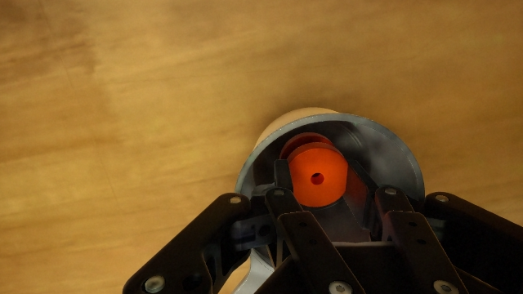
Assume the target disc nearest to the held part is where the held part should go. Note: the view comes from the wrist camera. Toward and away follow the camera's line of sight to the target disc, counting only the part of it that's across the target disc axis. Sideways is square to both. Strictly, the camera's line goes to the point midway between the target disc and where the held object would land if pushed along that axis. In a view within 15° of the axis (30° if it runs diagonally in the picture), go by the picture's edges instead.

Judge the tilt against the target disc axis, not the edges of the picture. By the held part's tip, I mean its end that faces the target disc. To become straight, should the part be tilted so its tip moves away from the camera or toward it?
It should be tilted so its tip moves away from the camera.

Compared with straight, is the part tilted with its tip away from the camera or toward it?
It's tilted with its tip toward the camera.

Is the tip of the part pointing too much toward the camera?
Yes

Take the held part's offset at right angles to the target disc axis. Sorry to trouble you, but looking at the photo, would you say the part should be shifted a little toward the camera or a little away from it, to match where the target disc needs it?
toward

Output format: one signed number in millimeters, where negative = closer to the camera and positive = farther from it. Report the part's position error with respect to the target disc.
2.1

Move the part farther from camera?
No

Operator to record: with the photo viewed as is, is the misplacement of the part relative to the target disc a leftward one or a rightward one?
Rightward
